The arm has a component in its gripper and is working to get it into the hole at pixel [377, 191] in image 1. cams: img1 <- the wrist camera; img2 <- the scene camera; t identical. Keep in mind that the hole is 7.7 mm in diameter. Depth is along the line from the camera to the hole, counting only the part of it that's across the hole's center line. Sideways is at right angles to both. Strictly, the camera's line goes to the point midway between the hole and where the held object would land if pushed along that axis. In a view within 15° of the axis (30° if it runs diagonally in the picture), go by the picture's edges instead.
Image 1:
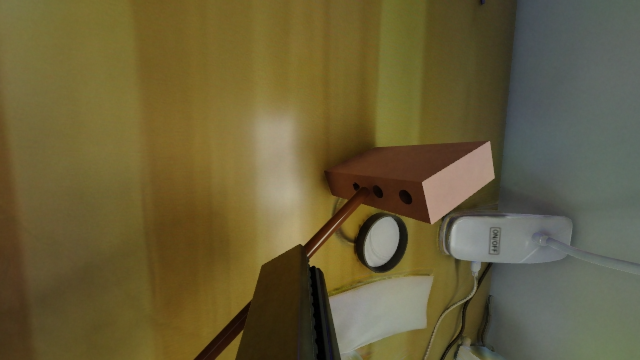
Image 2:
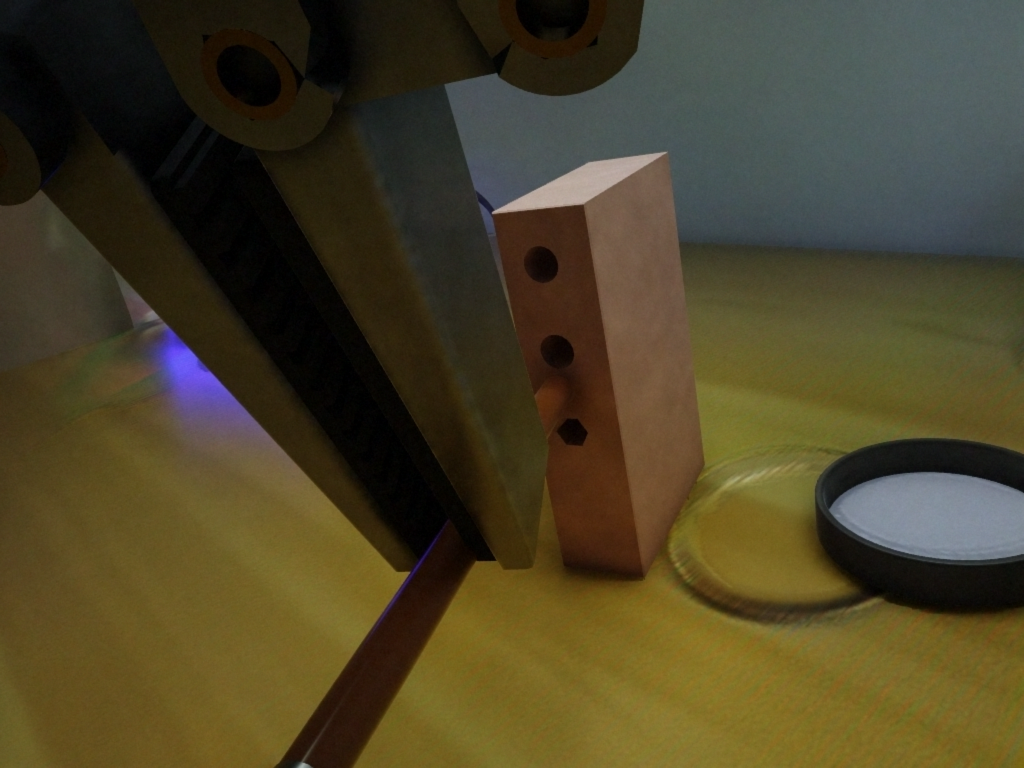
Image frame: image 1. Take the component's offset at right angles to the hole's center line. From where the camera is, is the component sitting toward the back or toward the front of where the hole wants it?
back

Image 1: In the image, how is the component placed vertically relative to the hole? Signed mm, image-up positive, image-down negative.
+4 mm

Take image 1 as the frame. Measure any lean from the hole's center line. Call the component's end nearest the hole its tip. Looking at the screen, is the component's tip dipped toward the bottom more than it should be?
No

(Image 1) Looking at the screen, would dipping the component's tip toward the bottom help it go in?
Yes

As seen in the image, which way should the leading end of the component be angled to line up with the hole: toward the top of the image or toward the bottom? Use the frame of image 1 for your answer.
bottom
